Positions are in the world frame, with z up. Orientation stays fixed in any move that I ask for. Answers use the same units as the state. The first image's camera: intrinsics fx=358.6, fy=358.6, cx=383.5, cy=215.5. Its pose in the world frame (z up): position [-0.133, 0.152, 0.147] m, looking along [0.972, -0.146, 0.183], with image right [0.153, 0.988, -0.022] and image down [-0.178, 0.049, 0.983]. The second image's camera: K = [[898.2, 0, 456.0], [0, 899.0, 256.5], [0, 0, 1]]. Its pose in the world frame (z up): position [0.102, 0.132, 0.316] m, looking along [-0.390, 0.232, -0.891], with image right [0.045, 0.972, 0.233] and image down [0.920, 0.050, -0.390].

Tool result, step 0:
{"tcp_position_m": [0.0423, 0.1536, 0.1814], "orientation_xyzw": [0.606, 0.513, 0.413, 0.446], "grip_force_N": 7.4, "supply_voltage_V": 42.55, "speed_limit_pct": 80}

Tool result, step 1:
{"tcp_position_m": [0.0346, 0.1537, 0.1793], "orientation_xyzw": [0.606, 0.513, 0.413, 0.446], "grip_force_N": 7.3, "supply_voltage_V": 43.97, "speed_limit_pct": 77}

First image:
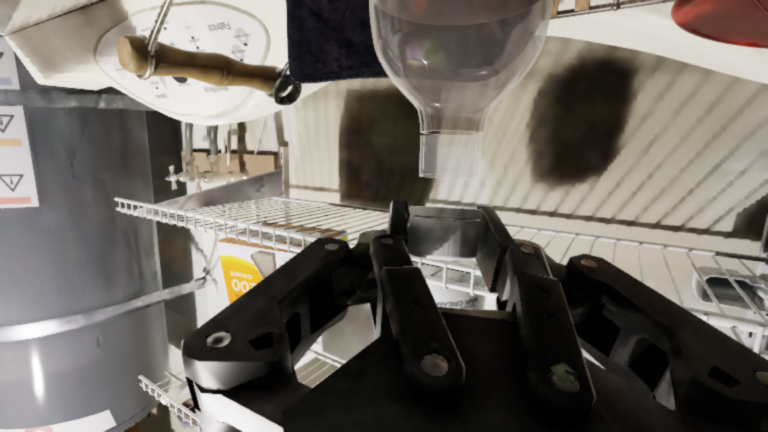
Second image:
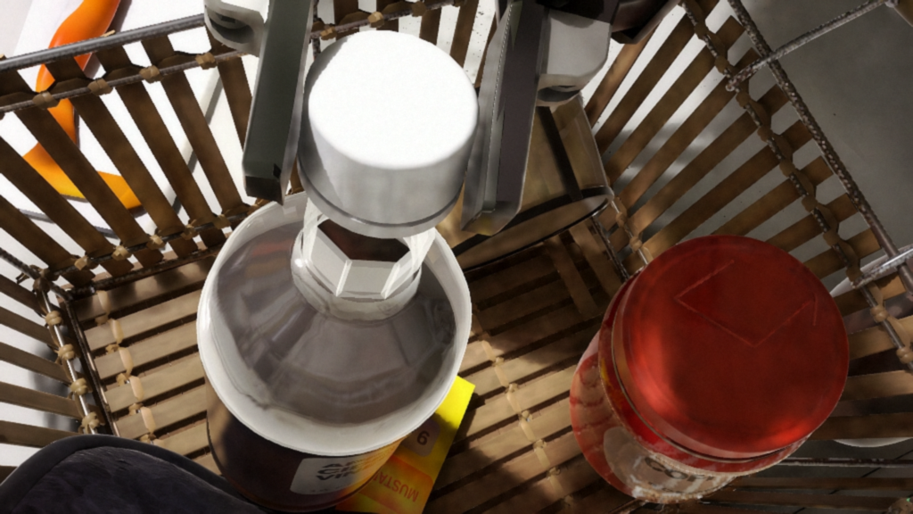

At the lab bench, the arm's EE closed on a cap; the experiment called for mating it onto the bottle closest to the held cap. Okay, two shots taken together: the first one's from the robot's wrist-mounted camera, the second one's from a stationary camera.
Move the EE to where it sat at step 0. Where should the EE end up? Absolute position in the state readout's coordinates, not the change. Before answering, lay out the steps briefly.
Now at [0.0346, 0.1537, 0.1793]
Move by [0.0077, -0.0001, 0.0021]
x: 0.0346 + 0.0077 = 0.0423
y: 0.1537 - 0.0001 = 0.1536
z: 0.1793 + 0.0021 = 0.1814
Final answer: [0.0423, 0.1536, 0.1814]
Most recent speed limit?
77%
